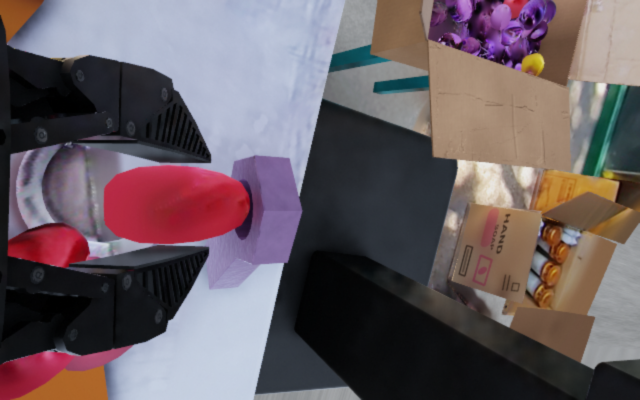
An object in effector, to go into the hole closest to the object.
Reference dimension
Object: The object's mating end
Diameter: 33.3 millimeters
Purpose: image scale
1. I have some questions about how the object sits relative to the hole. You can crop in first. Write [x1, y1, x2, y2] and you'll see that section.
[60, 80, 290, 310]
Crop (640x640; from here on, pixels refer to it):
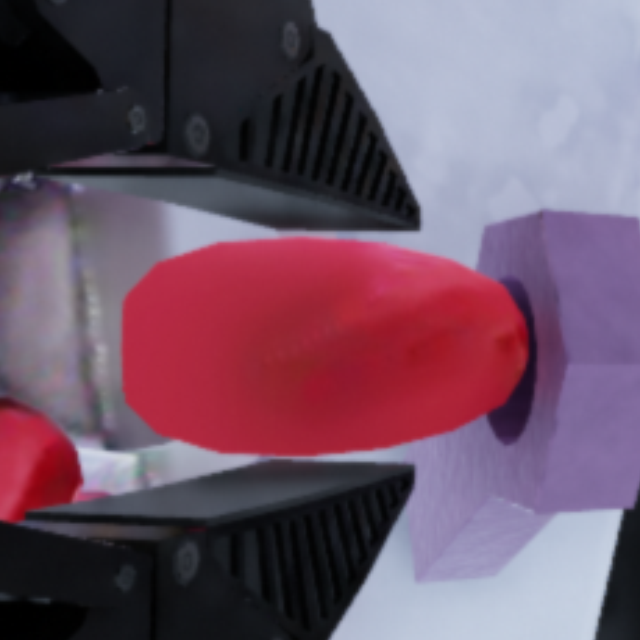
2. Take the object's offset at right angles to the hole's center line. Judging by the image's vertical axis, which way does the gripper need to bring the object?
Down
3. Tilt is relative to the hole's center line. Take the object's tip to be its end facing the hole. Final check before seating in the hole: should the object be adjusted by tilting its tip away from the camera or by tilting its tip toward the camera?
It should be adjusted by tilting its tip 6° away from the camera.
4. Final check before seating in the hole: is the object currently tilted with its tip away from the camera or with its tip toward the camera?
It is tilted with its tip 6° toward the camera.
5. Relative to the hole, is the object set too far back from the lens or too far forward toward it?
Too far forward toward the lens, 14.6 mm.
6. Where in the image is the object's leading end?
(524, 344)
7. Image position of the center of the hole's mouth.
(506, 359)
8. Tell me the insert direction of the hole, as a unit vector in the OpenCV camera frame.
[0.87, 0.02, 0.50]
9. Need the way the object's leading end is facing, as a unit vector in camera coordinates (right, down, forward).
[0.91, 0.00, 0.41]
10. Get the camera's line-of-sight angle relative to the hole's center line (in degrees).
71
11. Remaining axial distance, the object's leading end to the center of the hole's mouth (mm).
1.6 mm
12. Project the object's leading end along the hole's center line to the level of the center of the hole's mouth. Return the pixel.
(532, 344)
